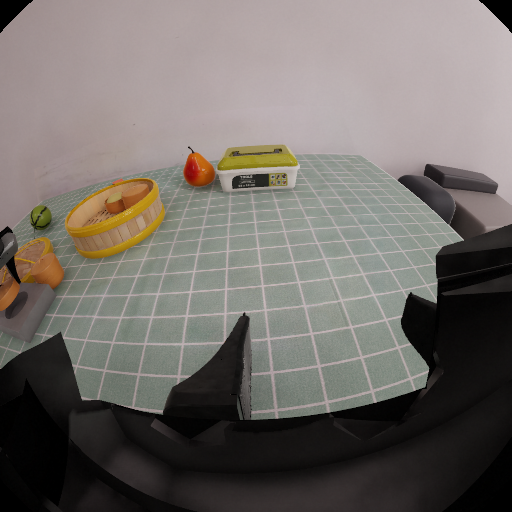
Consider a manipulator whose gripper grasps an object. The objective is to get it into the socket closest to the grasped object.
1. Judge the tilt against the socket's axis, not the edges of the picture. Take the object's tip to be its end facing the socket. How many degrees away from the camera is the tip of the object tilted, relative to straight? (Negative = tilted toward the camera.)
-3°
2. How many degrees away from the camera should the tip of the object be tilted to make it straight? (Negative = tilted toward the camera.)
3°
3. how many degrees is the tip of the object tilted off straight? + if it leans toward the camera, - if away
+3°
